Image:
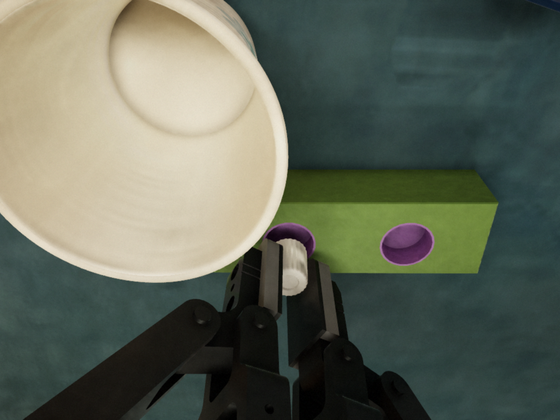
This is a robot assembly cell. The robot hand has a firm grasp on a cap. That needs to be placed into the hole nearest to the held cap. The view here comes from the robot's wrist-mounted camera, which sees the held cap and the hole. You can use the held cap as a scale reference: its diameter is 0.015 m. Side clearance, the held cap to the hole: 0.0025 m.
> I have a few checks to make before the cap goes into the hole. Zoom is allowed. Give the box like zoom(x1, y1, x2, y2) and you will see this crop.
zoom(240, 210, 350, 320)
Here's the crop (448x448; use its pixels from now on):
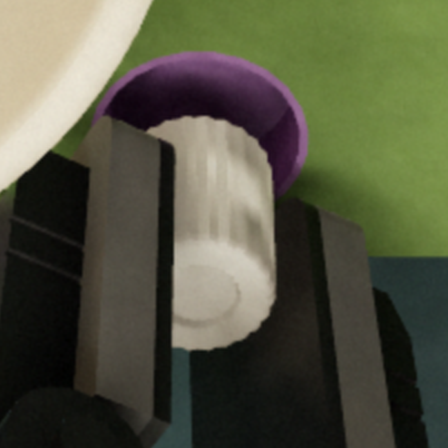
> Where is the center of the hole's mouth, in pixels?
(199, 141)
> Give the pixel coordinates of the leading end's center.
(195, 174)
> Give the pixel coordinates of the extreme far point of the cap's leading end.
(195, 233)
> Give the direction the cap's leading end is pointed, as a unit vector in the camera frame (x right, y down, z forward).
[0.00, -0.55, 0.84]
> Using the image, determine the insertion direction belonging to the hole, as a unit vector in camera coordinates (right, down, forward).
[0.02, -0.54, 0.84]
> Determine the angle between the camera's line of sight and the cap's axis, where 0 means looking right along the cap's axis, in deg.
38°
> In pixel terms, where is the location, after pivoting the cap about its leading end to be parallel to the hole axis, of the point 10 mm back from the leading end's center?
(195, 240)
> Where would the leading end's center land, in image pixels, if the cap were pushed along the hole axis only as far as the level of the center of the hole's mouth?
(195, 158)
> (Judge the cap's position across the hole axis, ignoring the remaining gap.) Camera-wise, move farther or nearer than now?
Nearer
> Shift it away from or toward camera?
Toward
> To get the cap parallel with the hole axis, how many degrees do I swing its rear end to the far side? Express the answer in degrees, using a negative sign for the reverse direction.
0
